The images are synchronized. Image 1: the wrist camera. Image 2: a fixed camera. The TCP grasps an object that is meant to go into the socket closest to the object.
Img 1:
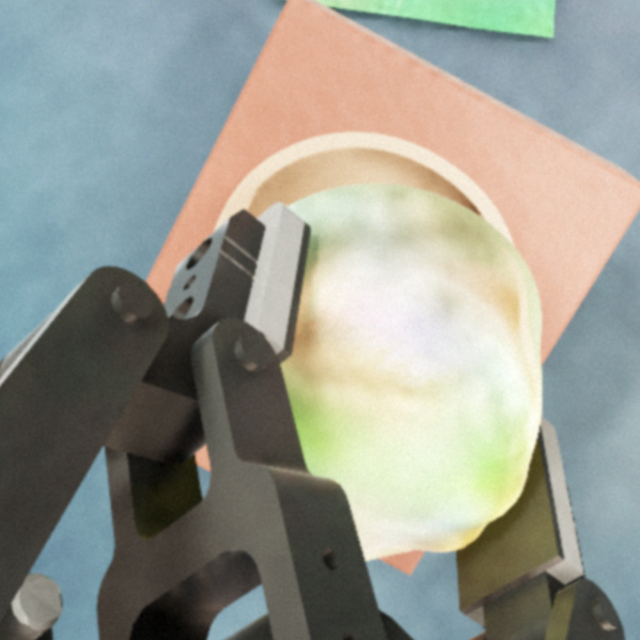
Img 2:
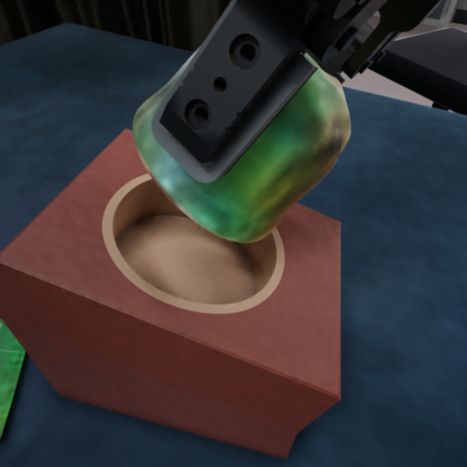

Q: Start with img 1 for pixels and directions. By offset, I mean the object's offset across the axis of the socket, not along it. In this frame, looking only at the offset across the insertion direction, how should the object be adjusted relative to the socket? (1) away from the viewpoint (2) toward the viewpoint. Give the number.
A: 1

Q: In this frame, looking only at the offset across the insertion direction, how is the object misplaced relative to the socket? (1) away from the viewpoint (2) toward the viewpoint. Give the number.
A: 2

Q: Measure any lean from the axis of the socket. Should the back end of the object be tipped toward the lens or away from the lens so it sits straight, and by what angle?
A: Toward the lens, 23°

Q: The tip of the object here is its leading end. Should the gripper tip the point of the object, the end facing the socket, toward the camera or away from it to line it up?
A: Away from it

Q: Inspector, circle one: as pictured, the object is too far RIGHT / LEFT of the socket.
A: Right
